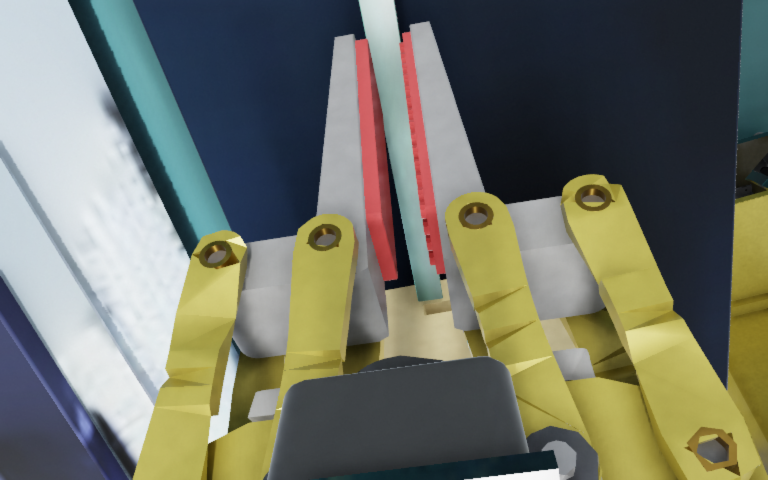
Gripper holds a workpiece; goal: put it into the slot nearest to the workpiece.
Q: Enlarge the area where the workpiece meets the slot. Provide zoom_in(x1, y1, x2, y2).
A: zoom_in(360, 240, 460, 340)
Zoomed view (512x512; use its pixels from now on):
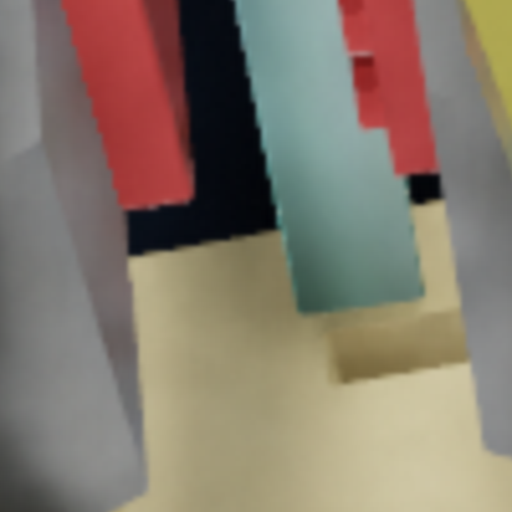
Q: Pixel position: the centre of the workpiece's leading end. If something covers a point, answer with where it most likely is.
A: [361, 300]
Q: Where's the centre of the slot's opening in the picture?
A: [408, 344]
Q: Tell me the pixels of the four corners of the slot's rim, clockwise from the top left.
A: [322, 332], [488, 302], [496, 357], [329, 387]
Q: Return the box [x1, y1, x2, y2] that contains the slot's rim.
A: [322, 302, 496, 387]
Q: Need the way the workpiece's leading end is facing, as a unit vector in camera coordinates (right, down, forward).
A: [0.17, 0.76, 0.63]
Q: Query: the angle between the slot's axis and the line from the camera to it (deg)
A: 33.0°
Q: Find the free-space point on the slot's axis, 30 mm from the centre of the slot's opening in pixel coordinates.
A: [319, 61]
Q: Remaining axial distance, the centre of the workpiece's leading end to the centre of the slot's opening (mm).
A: 1.3 mm
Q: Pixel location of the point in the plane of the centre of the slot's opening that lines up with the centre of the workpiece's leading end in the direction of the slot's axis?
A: [364, 310]
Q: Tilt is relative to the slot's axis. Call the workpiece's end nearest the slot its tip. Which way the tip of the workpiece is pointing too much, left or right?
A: It points too much to the left.
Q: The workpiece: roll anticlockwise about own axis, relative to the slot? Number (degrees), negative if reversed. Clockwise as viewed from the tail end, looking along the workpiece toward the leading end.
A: 0.1
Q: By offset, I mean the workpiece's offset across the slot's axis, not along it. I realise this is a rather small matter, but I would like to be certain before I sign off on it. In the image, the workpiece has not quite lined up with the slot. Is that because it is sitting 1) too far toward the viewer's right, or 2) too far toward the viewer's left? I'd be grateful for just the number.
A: 2
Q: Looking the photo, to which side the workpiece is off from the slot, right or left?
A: Left
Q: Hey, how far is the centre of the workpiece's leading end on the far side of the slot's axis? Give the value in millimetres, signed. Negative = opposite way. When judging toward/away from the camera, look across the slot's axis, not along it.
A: 3.4
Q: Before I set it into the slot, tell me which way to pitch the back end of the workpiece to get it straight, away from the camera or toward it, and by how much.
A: Toward the camera by 11.3°
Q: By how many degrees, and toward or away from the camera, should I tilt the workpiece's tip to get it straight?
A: 11.3 degrees, away from the camera.
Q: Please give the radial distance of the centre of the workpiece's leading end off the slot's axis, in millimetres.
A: 3.9 mm
